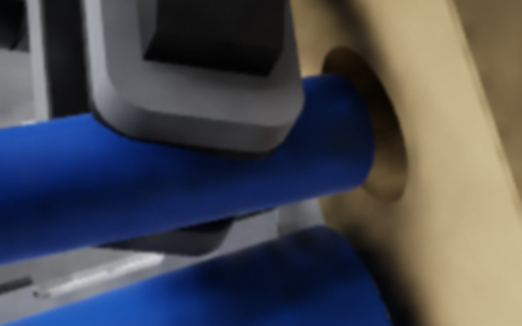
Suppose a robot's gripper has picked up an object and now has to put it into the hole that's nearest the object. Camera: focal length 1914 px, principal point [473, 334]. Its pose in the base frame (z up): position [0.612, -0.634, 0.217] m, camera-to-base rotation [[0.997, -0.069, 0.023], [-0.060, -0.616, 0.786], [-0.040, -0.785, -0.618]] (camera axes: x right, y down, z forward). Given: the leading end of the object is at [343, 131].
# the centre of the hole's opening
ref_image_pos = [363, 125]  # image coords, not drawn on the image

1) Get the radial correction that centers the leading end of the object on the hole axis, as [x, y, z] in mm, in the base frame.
[-0.1, 0.1, -0.4]
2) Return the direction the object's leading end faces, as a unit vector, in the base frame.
[0.81, 0.55, -0.22]
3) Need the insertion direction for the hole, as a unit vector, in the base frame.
[0.86, 0.50, 0.00]
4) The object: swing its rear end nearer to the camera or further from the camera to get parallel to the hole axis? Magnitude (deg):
11° further
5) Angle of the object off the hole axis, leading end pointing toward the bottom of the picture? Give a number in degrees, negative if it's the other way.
8
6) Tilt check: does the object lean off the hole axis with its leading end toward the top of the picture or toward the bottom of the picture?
down
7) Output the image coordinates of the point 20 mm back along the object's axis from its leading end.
[196, 159]
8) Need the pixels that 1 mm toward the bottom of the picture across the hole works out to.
8.5
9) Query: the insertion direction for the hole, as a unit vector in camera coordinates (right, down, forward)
[0.83, -0.37, 0.41]
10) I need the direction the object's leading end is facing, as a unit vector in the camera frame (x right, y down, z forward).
[0.78, -0.22, 0.59]
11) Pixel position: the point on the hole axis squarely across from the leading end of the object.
[343, 133]
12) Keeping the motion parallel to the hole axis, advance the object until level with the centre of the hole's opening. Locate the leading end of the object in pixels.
[363, 123]
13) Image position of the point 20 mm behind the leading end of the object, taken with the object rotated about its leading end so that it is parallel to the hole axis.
[191, 188]
